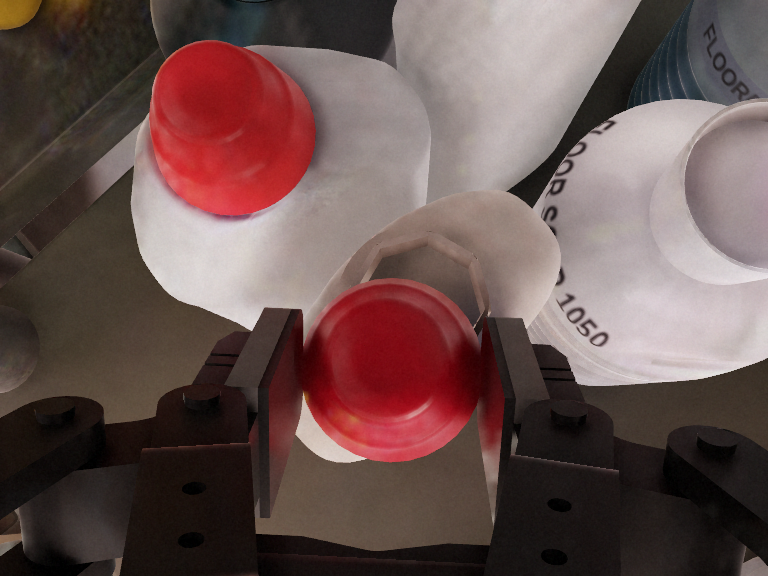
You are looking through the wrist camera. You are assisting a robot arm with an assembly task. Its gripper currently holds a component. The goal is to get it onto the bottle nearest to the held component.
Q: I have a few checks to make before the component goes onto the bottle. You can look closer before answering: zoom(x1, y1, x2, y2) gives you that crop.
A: zoom(150, 106, 620, 576)
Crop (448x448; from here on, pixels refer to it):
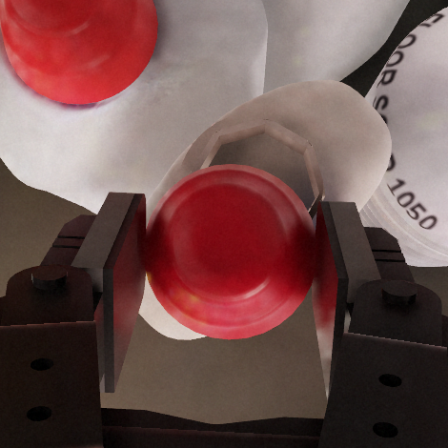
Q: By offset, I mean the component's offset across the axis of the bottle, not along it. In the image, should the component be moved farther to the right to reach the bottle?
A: Yes
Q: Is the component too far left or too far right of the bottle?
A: left
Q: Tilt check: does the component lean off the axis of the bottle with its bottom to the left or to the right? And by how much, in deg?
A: Right, 0.5°
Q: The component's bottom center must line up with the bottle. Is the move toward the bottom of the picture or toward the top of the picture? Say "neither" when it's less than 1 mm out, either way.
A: Up
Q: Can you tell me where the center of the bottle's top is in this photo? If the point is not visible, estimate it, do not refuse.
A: [256, 185]
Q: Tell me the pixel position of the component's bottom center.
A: [230, 250]
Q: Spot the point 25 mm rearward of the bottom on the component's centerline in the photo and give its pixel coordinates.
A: [225, 244]
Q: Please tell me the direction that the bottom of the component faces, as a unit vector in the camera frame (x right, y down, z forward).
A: [0.04, 0.14, 0.99]
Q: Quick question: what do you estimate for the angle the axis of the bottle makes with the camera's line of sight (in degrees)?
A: 6.5°
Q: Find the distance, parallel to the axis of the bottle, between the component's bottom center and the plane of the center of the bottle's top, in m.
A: Can't tell exactly when looking along the axis: about 0.0000 to 0.0090 m. A look from the side would help.
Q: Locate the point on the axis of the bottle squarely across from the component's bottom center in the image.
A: [257, 183]
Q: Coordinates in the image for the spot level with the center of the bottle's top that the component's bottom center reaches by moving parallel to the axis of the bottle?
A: [230, 251]
